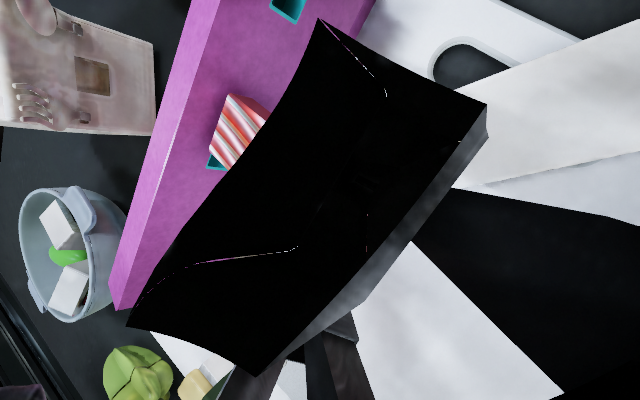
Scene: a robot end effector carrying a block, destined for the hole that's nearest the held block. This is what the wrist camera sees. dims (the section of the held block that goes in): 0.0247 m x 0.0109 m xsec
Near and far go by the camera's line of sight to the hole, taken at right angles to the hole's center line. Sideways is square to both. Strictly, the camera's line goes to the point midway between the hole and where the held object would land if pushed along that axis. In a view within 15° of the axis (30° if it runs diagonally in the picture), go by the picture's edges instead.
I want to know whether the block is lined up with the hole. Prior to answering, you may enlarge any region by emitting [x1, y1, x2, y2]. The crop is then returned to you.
[100, 0, 310, 210]
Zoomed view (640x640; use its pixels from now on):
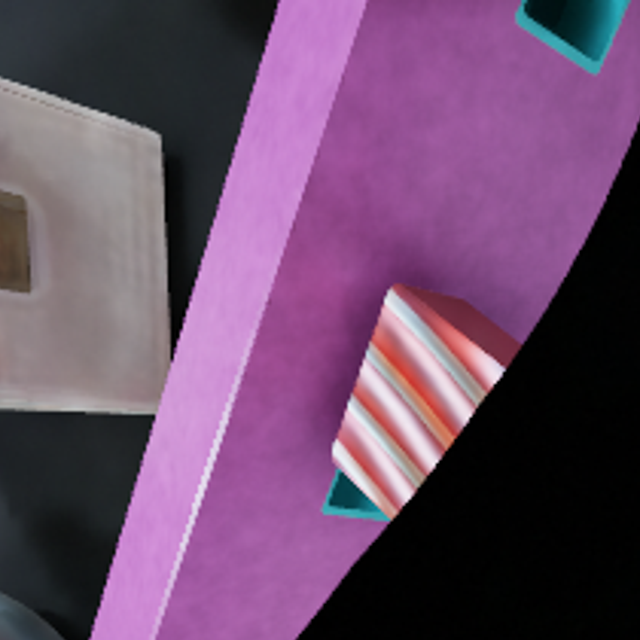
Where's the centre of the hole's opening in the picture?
(398, 433)
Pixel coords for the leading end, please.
(393, 377)
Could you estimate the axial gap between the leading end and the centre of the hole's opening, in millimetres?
3 mm
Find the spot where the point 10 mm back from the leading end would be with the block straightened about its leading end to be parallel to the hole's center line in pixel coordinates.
(428, 415)
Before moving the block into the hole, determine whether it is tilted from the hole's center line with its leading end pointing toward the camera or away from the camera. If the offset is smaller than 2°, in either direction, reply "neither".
Toward
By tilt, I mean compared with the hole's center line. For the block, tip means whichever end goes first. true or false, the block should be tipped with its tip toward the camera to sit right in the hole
false
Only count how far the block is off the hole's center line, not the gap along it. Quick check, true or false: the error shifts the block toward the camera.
True
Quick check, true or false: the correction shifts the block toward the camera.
False
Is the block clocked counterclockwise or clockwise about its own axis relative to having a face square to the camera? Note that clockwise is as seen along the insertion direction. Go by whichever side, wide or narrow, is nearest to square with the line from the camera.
Counterclockwise
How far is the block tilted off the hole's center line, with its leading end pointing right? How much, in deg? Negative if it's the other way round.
-5
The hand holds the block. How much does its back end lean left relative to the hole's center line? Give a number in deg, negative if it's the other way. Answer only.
-5
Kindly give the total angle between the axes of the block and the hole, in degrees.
10°
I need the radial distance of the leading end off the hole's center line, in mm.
10 mm
